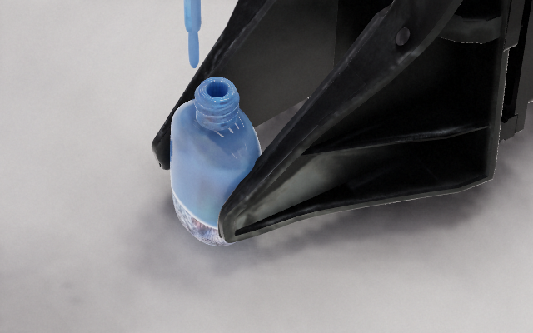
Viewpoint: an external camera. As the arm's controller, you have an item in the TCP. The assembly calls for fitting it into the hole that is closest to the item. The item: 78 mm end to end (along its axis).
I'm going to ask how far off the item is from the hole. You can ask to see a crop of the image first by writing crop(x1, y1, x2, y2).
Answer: crop(100, 10, 250, 160)
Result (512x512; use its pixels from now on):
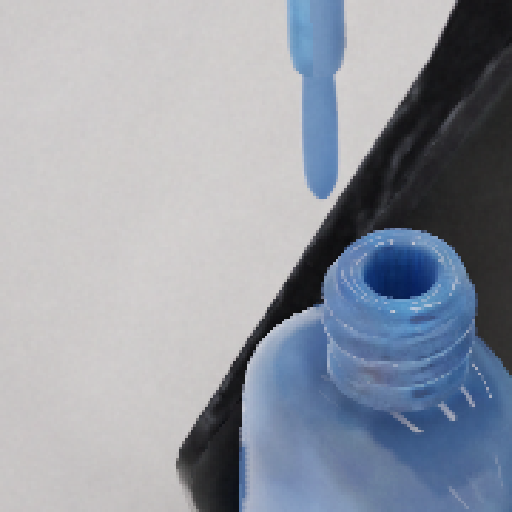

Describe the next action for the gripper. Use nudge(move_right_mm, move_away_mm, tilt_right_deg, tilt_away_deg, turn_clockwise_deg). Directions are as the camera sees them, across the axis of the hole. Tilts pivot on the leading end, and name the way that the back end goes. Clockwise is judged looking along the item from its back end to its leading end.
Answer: nudge(6.6, -7.2, 2, -5, 0)
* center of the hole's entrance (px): x=400, y=270
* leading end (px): x=321, y=194
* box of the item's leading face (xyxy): [305, 184, 338, 204]
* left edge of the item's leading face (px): x=305, y=194
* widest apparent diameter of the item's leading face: 33 px
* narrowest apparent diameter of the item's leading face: 20 px
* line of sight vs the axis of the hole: 47°
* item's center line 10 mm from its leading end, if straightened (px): x=322, y=104
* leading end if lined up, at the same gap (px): x=400, y=254
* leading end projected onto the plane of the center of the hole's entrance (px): x=321, y=211
